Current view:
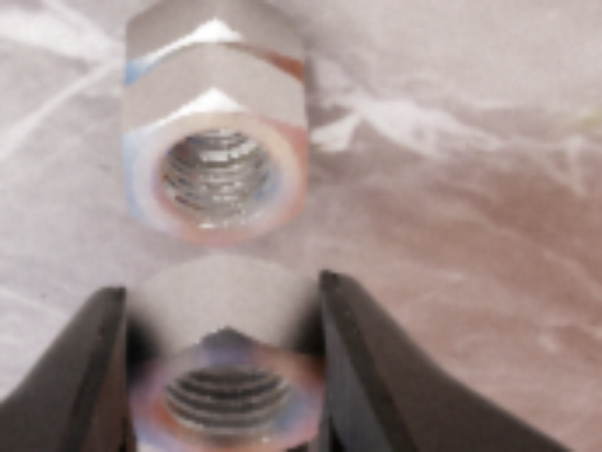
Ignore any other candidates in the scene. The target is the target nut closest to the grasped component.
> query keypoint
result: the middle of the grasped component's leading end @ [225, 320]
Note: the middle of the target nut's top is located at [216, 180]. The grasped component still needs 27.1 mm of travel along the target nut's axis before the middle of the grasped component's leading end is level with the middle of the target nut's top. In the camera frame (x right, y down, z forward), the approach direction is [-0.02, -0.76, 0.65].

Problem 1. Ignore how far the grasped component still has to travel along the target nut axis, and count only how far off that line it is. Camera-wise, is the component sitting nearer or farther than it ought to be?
nearer
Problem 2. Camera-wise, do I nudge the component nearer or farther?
farther
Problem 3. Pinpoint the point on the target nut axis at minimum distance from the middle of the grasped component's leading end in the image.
[220, 335]
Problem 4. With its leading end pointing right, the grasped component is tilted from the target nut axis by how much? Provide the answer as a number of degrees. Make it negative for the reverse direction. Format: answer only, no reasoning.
-0.2
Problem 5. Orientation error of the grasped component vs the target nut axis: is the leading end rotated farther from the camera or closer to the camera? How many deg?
7.1° closer
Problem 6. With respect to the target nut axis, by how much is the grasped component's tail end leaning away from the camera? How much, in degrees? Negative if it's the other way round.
7.1
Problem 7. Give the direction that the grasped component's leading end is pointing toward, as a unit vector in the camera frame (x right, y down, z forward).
[-0.02, -0.83, 0.55]
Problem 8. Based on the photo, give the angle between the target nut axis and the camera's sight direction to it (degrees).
40.3
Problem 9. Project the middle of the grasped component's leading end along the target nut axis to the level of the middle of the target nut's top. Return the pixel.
[220, 164]
